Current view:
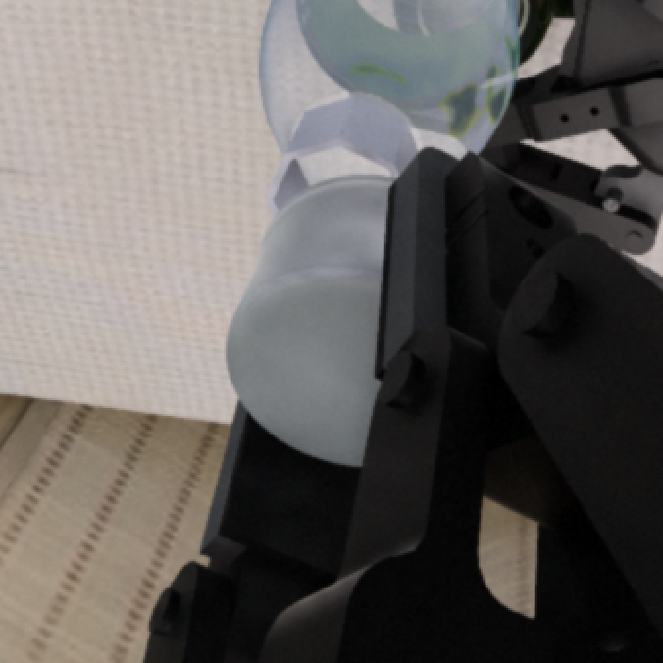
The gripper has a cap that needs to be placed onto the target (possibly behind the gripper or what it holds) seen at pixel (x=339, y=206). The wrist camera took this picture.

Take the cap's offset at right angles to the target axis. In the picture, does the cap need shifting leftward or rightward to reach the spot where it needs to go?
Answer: It needs shifting leftward.

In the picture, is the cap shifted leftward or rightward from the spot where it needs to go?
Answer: It's shifted rightward.

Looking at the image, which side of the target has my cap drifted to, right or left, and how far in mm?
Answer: Right, 8.9 mm

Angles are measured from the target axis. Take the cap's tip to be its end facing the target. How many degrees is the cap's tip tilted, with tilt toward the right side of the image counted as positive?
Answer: 2°

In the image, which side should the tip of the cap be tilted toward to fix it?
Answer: Left

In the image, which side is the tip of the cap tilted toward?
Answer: Right

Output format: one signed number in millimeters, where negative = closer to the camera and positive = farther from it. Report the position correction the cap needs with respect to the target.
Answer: 10.9

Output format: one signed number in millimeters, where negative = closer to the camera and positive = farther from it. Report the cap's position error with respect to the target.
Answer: -10.9

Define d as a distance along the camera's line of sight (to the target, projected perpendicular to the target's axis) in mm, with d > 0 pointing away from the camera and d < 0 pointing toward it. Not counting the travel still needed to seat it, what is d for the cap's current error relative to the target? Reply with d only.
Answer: -10.9
